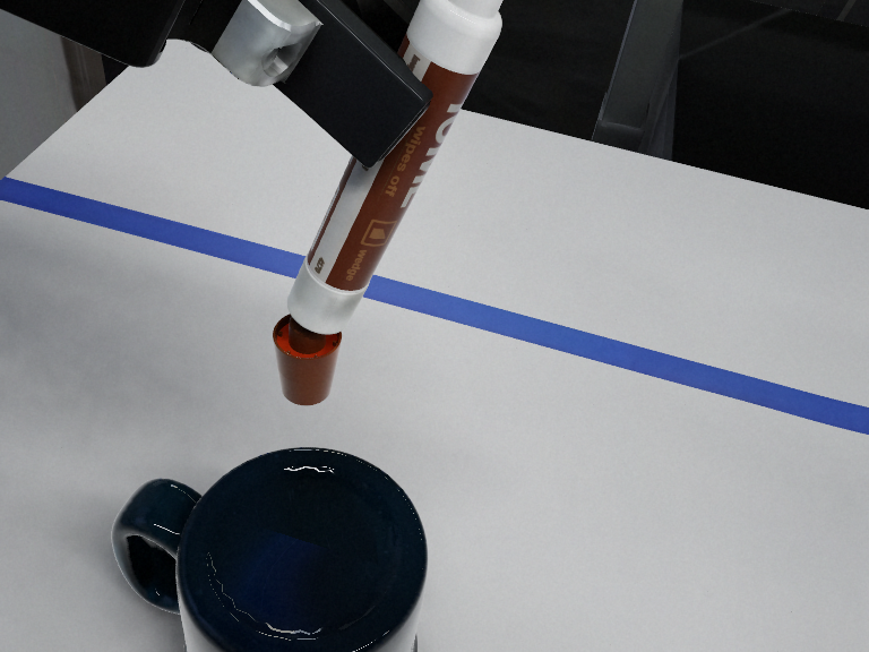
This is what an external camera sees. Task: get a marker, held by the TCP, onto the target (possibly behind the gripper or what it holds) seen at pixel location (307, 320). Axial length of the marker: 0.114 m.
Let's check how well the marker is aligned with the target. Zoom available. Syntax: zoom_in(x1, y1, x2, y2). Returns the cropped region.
zoom_in(240, 220, 390, 370)
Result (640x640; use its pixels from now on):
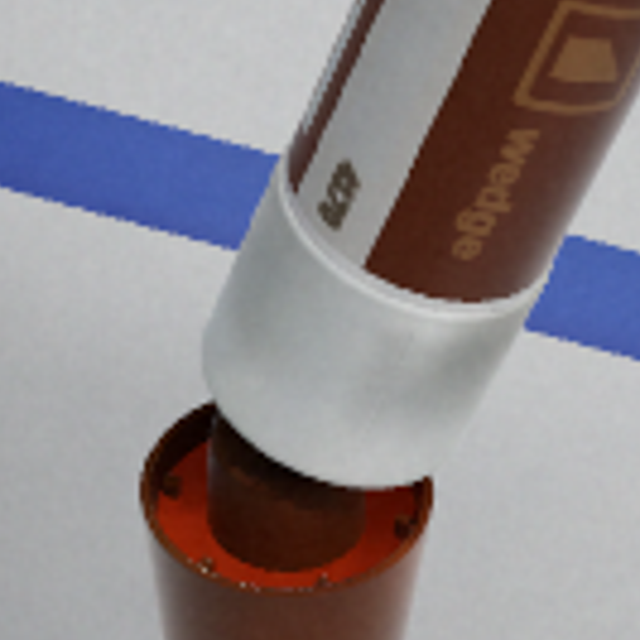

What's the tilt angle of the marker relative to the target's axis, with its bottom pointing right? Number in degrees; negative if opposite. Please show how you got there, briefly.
Bottom at (333, 385)
20 mm back along its center line: (441, 162)
If it were straight, that would be at (341, 147)
The difference has a component of 100.5 px right
At about 16.81 px/mm, that's 100.5 / 16.81 = 6.0 mm
Its back end leans asin(6.0 / 20) = 17° that way, so its bottom points left
Final answer: -17

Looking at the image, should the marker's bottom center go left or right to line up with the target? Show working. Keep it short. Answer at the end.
Bottom at (333, 385), target at (289, 429)
Gap along the axis ≈ 3.2 mm
Pushed straight on, it lands at (332, 420)
Its miss has a component of 43.0 px right
Scale that way ≈ 15.72 px/mm
Offset = 43.0 / 15.72 = 2.7 mm
Final answer: Left

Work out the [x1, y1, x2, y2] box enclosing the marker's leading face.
[198, 283, 464, 491]

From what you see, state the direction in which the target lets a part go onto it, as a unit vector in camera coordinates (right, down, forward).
[-0.12, 0.70, 0.71]

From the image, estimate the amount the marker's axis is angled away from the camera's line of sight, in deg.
48

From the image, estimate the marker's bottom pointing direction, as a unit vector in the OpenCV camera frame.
[-0.41, 0.66, 0.63]

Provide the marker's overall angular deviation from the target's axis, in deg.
17
